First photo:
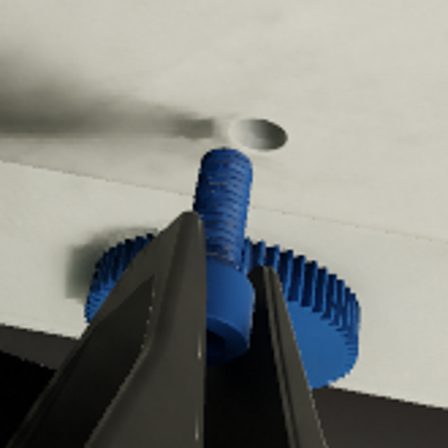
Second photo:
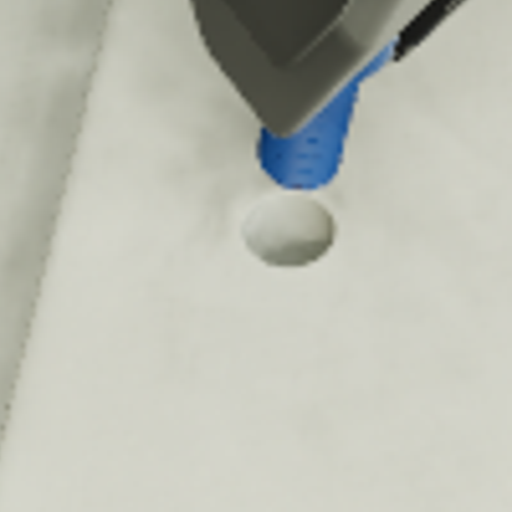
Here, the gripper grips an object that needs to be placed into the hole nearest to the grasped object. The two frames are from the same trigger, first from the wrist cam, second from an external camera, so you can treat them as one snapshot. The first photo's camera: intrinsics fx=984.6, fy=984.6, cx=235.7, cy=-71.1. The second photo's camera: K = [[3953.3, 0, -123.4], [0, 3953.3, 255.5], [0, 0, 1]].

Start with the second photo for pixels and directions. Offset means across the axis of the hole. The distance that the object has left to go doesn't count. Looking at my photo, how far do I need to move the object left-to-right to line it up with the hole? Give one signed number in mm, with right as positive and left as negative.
-0.8 mm

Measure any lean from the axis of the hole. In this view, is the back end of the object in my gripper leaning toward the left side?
No

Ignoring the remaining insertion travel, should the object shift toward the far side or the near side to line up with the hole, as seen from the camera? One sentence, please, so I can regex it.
It should shift toward the near side.

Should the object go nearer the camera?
Yes
